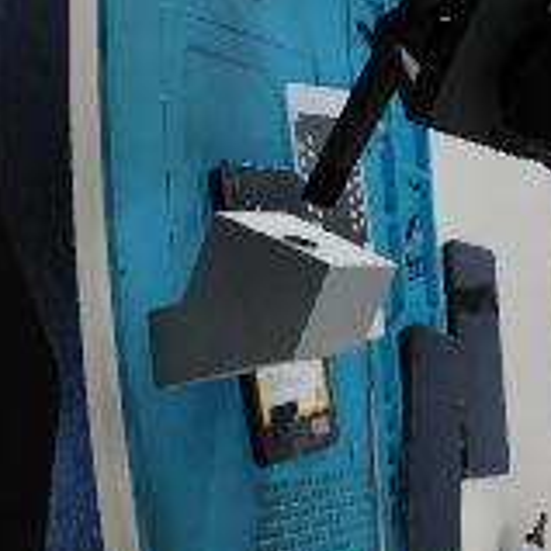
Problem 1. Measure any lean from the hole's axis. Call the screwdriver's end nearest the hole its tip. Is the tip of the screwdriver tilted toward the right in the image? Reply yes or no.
no

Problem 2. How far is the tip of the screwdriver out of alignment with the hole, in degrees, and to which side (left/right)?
3 degrees, left

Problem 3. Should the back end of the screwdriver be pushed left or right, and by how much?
Left, 3°
